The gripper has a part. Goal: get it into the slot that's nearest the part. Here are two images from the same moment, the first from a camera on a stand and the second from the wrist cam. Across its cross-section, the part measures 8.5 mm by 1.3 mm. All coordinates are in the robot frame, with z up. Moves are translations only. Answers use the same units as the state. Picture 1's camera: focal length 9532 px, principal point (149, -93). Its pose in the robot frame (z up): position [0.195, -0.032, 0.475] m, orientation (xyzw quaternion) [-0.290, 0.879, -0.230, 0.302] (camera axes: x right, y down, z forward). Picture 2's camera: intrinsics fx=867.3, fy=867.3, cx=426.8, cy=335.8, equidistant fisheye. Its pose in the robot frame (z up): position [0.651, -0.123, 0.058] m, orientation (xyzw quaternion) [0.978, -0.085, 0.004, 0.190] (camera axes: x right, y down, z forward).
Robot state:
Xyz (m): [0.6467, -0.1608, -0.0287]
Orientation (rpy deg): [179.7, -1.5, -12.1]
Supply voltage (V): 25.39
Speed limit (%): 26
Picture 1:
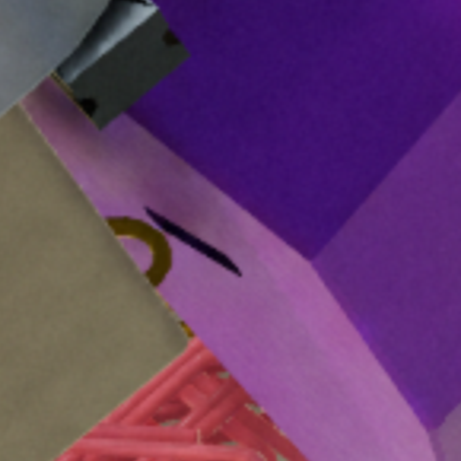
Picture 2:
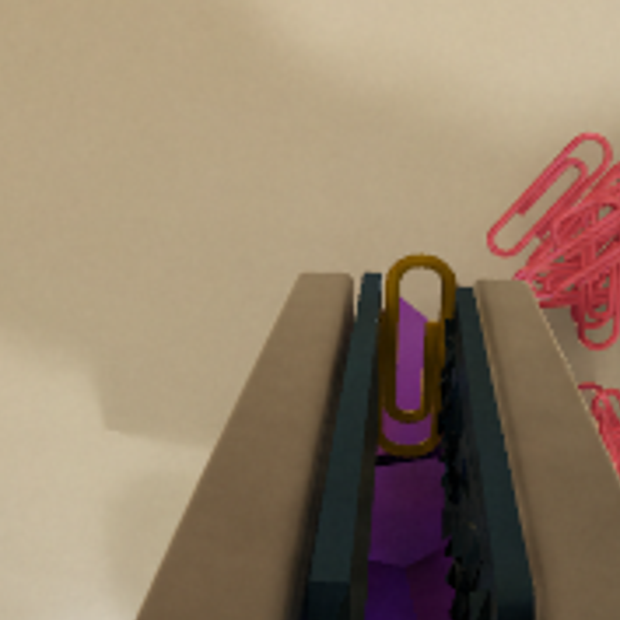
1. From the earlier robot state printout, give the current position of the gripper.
[0.6467, -0.1608, -0.0287]
